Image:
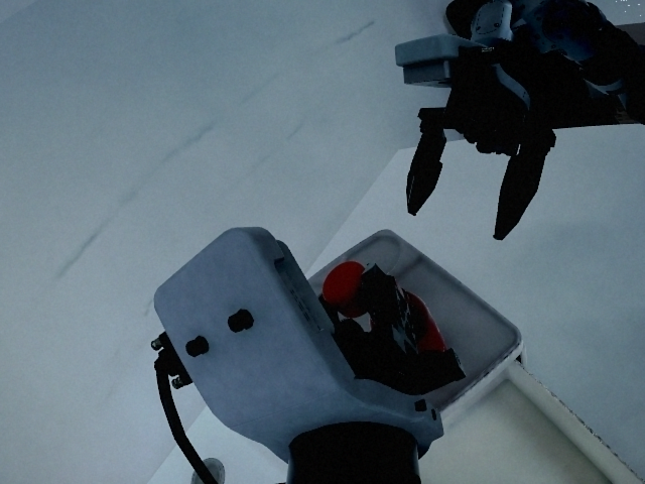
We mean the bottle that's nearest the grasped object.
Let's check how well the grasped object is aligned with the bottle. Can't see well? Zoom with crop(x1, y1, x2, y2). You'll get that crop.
crop(320, 250, 440, 370)
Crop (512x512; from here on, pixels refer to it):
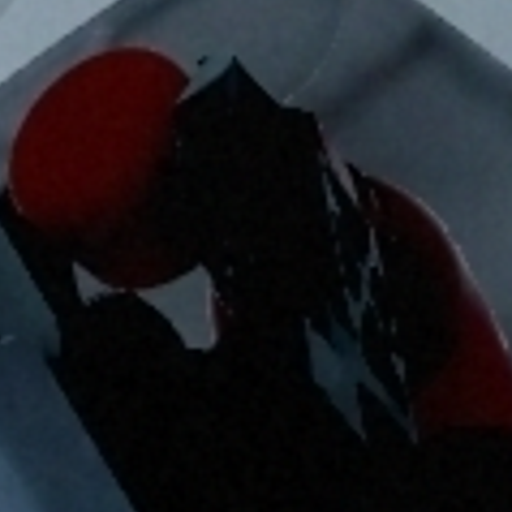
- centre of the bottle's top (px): [250, 163]
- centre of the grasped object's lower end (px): [164, 201]
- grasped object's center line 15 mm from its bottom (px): [107, 147]
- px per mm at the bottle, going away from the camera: 4.4
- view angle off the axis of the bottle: 48 degrees
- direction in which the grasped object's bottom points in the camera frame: [0.60, 0.61, 0.52]
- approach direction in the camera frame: [0.51, 0.71, 0.50]
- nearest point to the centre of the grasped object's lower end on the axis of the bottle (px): [239, 146]
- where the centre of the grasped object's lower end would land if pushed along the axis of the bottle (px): [176, 217]
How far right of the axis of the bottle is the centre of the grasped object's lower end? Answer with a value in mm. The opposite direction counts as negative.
-14
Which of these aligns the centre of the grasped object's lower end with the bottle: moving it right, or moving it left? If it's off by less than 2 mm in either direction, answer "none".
right
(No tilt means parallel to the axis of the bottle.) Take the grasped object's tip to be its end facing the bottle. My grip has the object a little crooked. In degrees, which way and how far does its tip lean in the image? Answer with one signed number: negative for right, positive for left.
-7°
